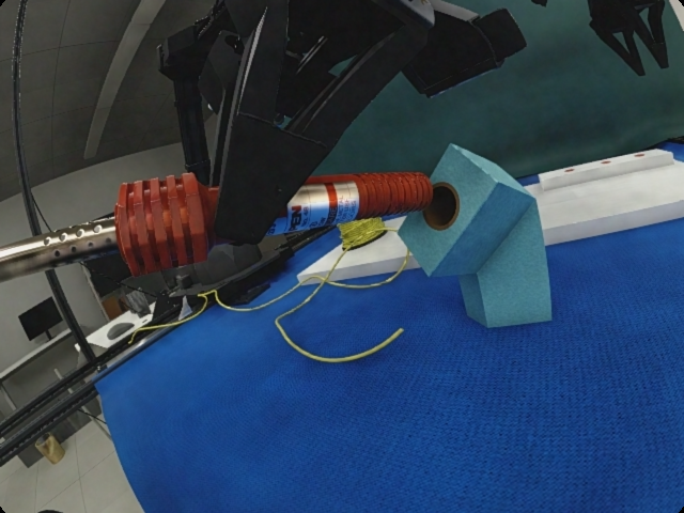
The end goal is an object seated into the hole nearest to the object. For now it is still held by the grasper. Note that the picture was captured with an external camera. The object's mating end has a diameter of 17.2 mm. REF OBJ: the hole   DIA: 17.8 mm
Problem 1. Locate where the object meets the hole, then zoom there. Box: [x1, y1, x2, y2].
[250, 70, 470, 290]
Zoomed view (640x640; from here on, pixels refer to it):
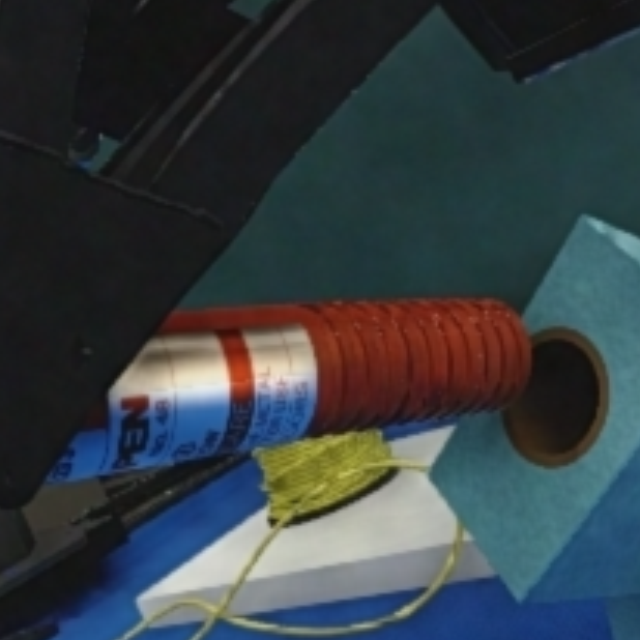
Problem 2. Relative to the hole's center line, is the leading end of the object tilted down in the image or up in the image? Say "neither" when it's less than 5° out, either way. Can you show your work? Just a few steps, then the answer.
Leading end at (492, 354)
50 mm back along its center line: (196, 383)
If it were straight, that would be at (191, 302)
The difference has a component of 79.1 px down in the image
At about 8.63 px/mm, that's 79.1 / 8.63 = 9.2 mm
Its rear end leans asin(9.2 / 50) = 11° that way, so its leading end points up in the image
Answer: up
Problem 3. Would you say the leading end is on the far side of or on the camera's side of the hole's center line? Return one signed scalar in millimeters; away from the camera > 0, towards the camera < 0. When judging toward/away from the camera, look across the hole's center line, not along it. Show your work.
Leading end at (492, 354), hole at (552, 397)
Gap along the axis ≈ 8.3 mm
Pushed straight in, it lands at (528, 362)
Its miss has a component of 29.8 px away from the camera
Scale that way ≈ 4.89 px/mm
Offset = 29.8 / 4.89 = 6.1 mm
Answer: 6.1
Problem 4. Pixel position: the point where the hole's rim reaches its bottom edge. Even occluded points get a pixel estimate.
(541, 454)
